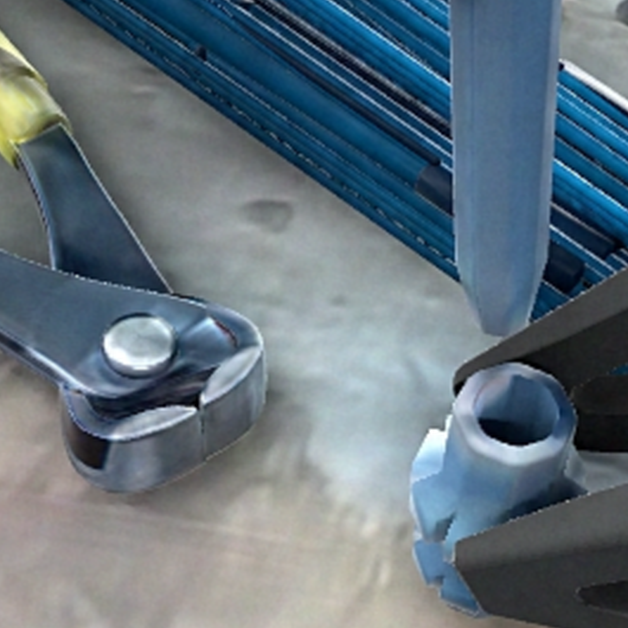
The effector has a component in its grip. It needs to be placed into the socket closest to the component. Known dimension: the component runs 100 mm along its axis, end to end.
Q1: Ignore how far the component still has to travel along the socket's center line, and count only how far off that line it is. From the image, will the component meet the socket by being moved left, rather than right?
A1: No

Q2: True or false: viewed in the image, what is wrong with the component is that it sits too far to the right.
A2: False

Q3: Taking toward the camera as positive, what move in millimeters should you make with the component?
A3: 4.3 mm

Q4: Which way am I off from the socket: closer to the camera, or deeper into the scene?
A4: Deeper into the scene.

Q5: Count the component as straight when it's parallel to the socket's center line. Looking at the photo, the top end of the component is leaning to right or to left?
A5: left

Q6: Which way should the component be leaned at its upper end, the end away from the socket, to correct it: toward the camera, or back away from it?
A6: Toward the camera

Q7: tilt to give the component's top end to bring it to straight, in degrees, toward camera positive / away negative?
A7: +5°
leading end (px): [501, 316]
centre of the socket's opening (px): [516, 410]
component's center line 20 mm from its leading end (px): [503, 182]
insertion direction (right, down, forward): [-0.16, 0.54, 0.82]
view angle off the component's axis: 45 degrees
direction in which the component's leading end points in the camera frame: [-0.05, 0.63, 0.77]
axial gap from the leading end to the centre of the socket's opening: 11.7 mm
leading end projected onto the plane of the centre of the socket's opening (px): [489, 375]
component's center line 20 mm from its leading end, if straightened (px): [525, 197]
